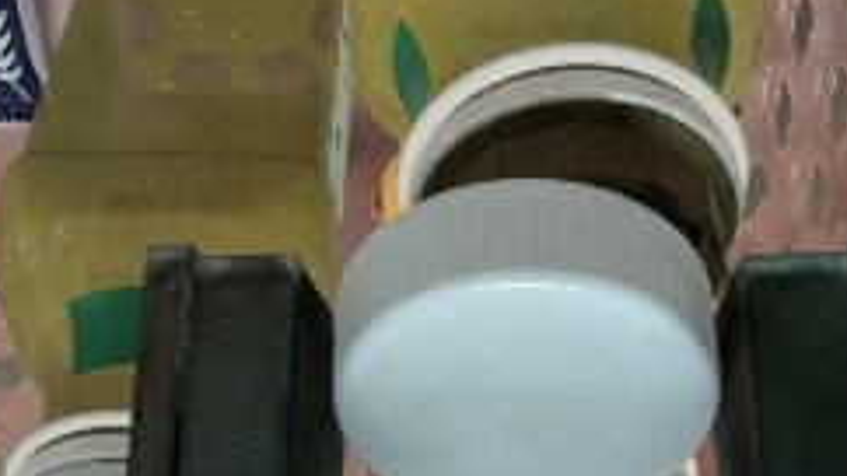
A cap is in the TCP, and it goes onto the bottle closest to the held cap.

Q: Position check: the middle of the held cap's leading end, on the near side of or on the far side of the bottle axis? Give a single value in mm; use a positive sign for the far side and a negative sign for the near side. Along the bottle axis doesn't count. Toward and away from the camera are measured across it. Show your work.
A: Leading end at (522, 317), bottle at (580, 283)
Gap along the axis ≈ 11.1 mm
Pushed straight on, it lands at (519, 242)
Its miss has a component of 44.7 px to the near side
Scale that way ≈ 6.3 px/mm
Offset = 44.7 / 6.3 = 7.1 mm
Answer: -7.1
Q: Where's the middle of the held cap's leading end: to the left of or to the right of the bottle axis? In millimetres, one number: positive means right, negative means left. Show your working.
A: Leading end at (522, 317), bottle at (580, 283)
Gap along the axis ≈ 11.1 mm
Pushed straight on, it lands at (519, 242)
Its miss has a component of 58.2 px left
Scale that way ≈ 9.03 px/mm
Offset = 58.2 / 9.03 = 6.4 mm
Answer: -6.4
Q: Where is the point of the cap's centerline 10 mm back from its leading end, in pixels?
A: (525, 392)
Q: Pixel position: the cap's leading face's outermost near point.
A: (509, 176)
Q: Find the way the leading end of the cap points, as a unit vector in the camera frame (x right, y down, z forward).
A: [0.01, -0.73, 0.68]
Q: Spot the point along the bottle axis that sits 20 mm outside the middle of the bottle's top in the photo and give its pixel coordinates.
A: (592, 423)
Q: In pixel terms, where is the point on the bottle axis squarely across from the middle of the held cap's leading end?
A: (586, 357)
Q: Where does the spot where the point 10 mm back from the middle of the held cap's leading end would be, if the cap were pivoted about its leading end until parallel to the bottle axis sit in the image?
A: (526, 392)
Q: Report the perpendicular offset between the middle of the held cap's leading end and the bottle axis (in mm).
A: 9.6
